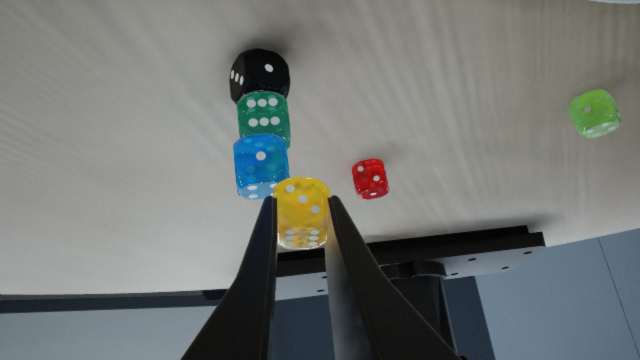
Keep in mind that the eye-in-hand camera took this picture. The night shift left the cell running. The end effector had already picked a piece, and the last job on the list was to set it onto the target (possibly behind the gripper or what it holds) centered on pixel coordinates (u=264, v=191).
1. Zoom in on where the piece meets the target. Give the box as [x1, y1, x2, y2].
[190, 50, 410, 270]
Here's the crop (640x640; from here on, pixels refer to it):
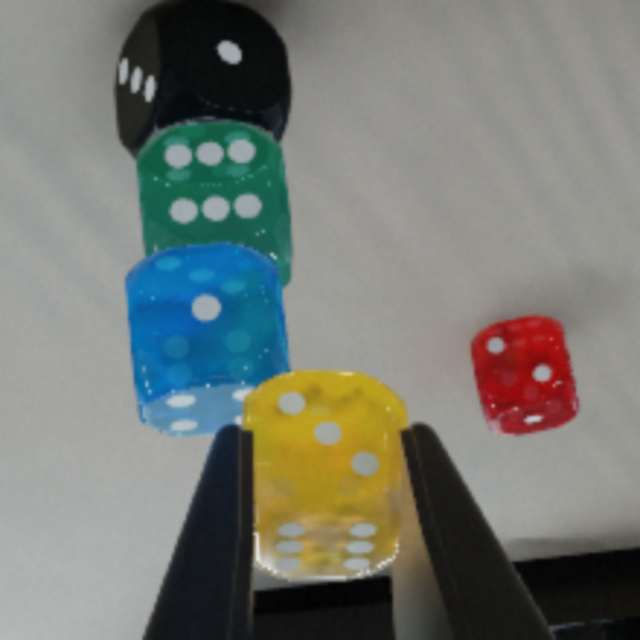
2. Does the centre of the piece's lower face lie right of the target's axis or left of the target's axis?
Right
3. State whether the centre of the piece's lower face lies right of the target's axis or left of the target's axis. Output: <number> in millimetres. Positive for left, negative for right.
-9.4
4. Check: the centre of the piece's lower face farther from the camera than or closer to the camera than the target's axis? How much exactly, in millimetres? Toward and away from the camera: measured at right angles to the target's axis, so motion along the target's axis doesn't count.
Closer, 3.1 mm
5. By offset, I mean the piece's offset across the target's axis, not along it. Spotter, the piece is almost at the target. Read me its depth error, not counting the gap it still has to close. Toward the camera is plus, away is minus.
+3.1 mm
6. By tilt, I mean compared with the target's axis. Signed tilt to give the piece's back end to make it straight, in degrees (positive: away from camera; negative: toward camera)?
+11°
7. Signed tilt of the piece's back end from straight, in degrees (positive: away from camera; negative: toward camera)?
-11°
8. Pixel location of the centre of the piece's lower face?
(320, 408)
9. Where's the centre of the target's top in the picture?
(215, 410)
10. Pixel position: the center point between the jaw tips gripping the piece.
(314, 447)
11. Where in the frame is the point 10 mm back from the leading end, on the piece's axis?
(323, 506)
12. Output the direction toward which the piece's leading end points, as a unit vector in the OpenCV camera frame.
[-0.05, -0.83, 0.56]
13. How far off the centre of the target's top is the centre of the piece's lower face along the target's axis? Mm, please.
2.3 mm
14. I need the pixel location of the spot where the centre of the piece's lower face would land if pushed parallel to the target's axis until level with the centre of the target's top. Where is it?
(317, 384)
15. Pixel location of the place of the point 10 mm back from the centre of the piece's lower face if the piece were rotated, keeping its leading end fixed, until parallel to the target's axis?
(334, 514)
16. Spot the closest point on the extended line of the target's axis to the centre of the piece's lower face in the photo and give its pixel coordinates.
(218, 434)
